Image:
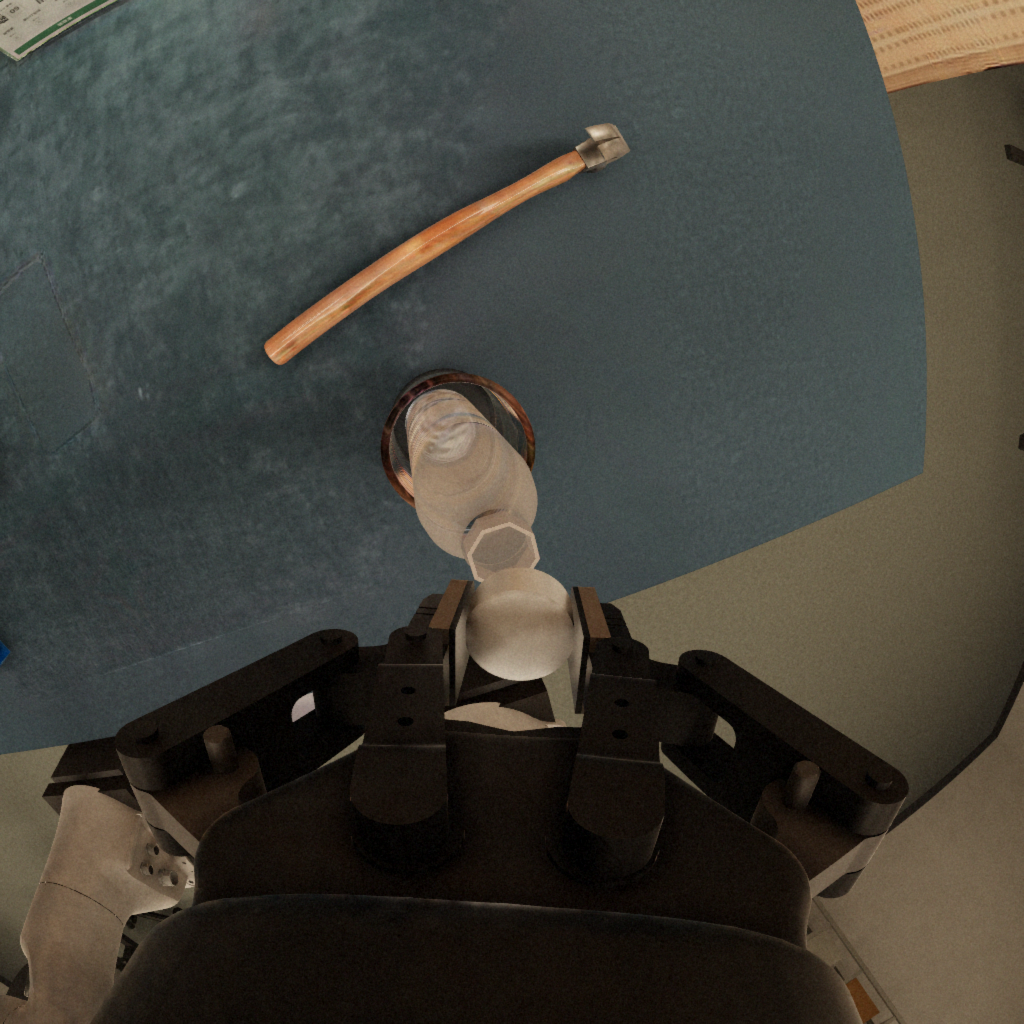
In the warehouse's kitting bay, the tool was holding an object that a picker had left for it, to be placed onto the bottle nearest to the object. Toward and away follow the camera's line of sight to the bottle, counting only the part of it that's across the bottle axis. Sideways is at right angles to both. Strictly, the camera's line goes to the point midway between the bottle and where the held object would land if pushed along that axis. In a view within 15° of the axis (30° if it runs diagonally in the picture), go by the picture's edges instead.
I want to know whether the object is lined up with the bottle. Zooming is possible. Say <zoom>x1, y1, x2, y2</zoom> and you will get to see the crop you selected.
<zoom>380, 500, 610, 730</zoom>
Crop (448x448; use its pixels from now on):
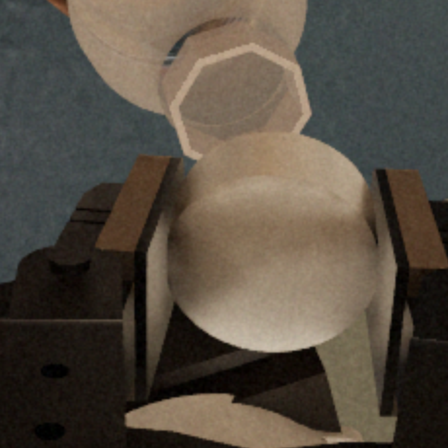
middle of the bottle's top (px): (241, 111)
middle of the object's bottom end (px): (274, 220)
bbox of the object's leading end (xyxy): [175, 131, 375, 300]
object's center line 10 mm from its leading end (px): (272, 257)
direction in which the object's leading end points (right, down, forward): [0.05, -0.35, 0.93]
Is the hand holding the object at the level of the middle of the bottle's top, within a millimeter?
no
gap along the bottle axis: 26.4 mm
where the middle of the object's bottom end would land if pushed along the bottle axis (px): (239, 142)
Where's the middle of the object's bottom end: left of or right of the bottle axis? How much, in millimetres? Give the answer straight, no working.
2.7 mm left
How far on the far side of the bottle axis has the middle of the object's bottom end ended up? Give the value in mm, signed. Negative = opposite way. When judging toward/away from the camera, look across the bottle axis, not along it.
5.5
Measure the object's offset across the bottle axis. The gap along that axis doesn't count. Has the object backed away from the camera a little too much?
Yes
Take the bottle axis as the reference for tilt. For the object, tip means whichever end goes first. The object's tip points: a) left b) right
b
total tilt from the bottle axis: 15°
